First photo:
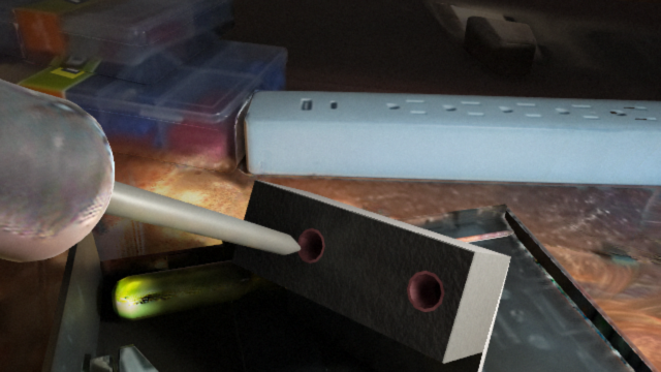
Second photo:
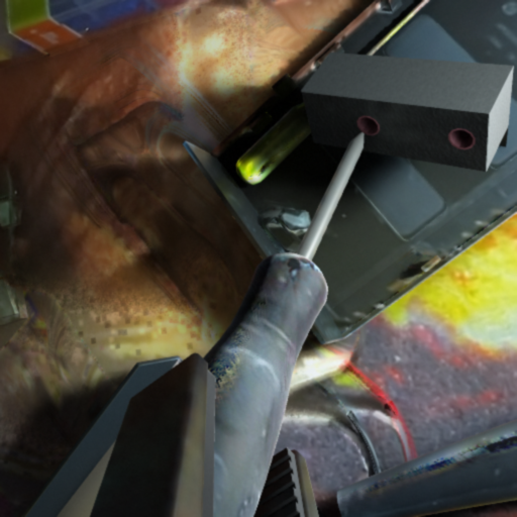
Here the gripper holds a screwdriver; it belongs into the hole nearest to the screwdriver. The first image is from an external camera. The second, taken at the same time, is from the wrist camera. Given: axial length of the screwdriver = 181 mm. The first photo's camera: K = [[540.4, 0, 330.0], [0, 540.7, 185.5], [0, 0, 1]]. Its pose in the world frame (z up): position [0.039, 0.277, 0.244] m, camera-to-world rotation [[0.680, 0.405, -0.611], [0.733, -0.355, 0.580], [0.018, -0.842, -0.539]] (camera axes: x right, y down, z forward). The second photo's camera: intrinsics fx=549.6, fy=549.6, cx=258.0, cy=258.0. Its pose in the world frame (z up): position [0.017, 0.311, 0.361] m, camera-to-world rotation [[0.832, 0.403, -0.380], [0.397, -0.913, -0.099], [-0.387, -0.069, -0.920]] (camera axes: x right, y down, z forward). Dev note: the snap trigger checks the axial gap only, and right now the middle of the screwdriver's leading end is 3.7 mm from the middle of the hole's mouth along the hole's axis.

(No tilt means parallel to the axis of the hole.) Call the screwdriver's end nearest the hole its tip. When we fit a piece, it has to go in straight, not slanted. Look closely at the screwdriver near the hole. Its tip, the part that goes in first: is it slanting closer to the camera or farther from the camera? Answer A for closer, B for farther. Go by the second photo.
B
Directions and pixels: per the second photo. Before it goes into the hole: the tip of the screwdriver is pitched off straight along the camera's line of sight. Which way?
Away from the lens
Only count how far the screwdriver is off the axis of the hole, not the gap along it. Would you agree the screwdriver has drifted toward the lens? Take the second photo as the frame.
No
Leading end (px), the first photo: (298, 248)
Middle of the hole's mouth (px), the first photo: (310, 245)
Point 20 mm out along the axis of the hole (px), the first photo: (262, 240)
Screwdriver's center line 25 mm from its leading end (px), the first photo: (251, 234)
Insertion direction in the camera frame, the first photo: [0.57, 0.15, 0.81]
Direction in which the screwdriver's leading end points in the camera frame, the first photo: [0.38, 0.23, 0.89]
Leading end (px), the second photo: (362, 134)
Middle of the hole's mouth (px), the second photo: (368, 125)
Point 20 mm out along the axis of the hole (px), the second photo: (346, 159)
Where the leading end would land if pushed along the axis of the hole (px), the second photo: (365, 128)
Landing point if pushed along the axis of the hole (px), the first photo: (306, 249)
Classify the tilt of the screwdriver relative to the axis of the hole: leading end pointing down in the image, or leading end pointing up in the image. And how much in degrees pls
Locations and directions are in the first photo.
5 deg down
